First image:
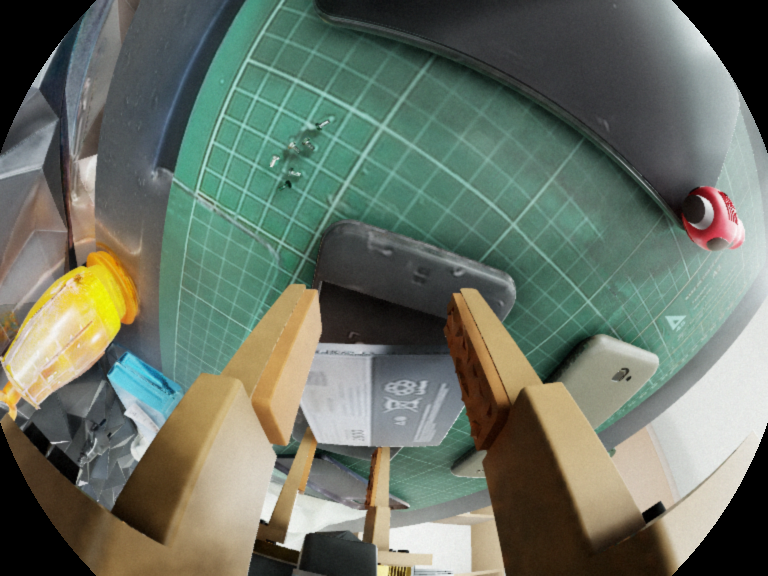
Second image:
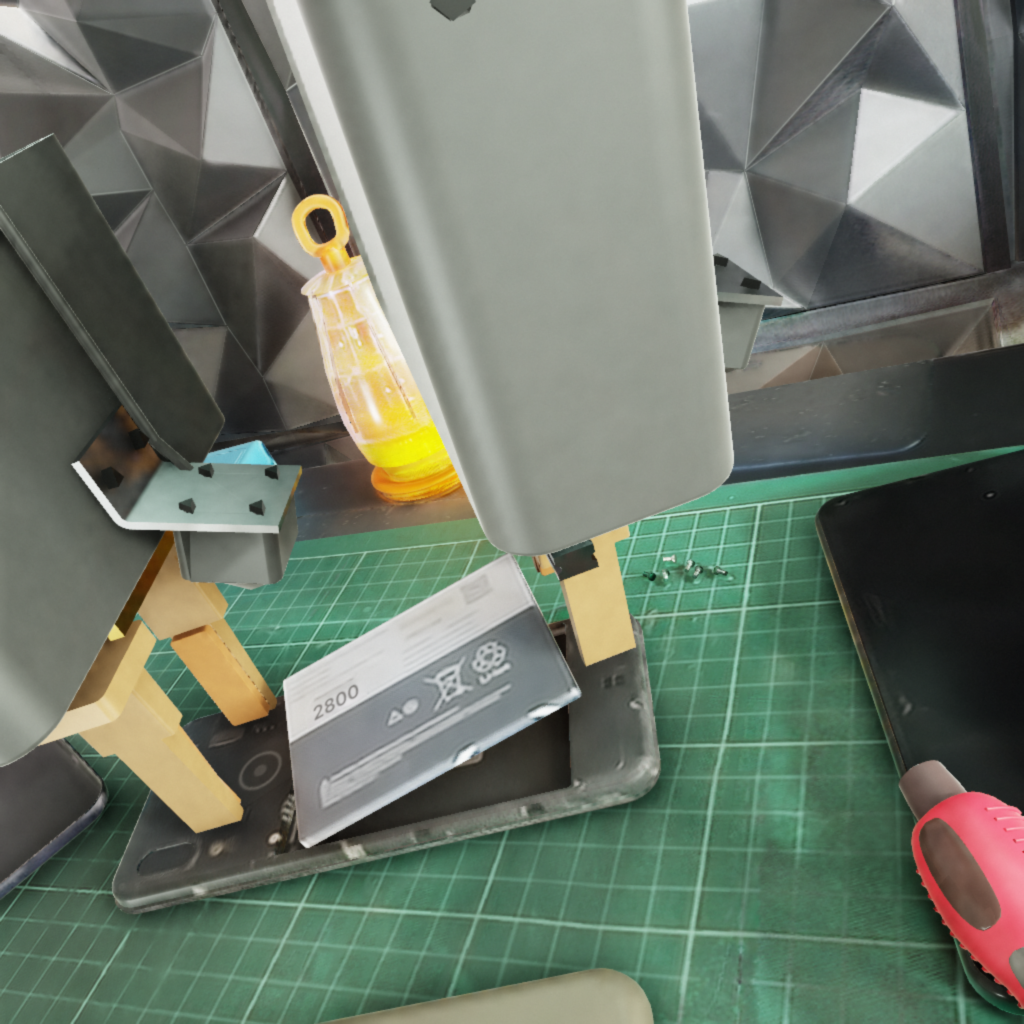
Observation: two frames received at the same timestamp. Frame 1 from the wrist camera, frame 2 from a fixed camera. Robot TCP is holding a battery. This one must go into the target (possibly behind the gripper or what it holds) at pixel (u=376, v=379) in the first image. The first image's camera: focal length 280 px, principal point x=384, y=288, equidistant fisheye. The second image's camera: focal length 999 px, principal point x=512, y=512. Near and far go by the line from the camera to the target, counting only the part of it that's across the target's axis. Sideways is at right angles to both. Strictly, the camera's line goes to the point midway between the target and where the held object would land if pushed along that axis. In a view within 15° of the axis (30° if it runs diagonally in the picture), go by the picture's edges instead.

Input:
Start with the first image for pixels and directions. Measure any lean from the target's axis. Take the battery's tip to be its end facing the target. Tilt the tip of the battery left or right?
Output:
Right
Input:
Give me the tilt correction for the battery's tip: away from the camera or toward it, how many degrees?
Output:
Away from the camera, 7°
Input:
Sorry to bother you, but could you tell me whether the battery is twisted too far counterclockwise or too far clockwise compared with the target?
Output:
Counterclockwise
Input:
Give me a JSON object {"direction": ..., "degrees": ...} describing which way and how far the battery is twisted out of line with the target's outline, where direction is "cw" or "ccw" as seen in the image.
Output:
{"direction": "ccw", "degrees": 14}
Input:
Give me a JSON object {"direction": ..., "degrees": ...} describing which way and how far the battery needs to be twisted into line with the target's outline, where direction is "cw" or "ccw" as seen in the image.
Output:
{"direction": "cw", "degrees": 14}
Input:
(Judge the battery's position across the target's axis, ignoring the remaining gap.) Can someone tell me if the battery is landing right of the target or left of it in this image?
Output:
It's landing right of it.
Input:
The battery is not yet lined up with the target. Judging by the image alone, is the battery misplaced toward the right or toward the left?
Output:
Toward the right
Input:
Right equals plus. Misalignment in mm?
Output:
3.3 mm
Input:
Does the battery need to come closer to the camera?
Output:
No.
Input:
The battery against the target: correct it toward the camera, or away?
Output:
away
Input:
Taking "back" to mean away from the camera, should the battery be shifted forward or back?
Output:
back
